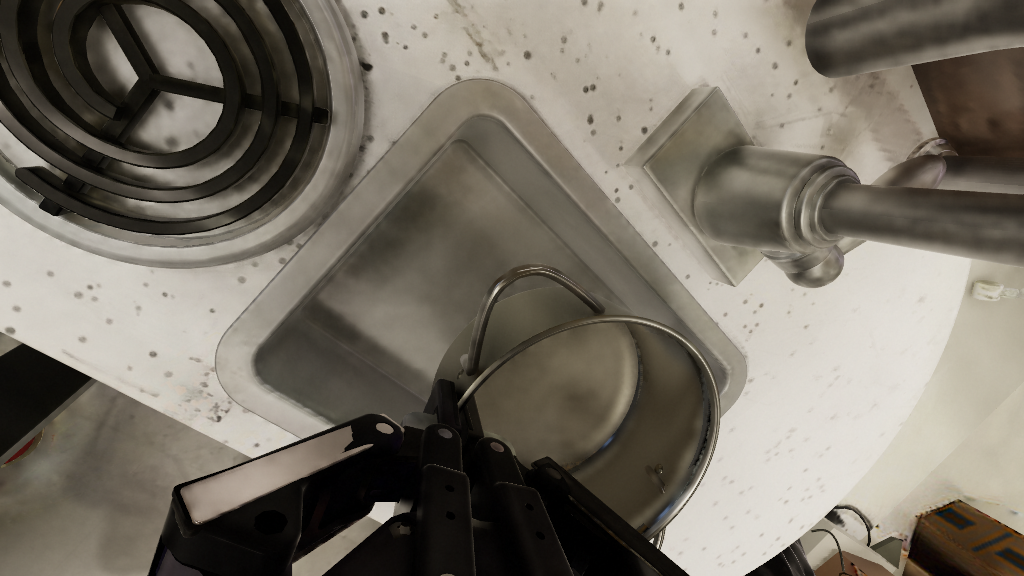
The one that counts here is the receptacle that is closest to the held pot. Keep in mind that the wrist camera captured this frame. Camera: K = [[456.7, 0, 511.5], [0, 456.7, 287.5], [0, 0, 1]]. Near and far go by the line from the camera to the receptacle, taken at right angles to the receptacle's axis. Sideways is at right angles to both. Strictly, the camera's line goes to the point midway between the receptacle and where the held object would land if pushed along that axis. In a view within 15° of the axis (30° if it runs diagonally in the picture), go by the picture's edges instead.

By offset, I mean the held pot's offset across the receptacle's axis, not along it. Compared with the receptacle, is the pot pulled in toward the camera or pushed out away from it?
Pushed out
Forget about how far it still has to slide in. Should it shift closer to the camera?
Yes
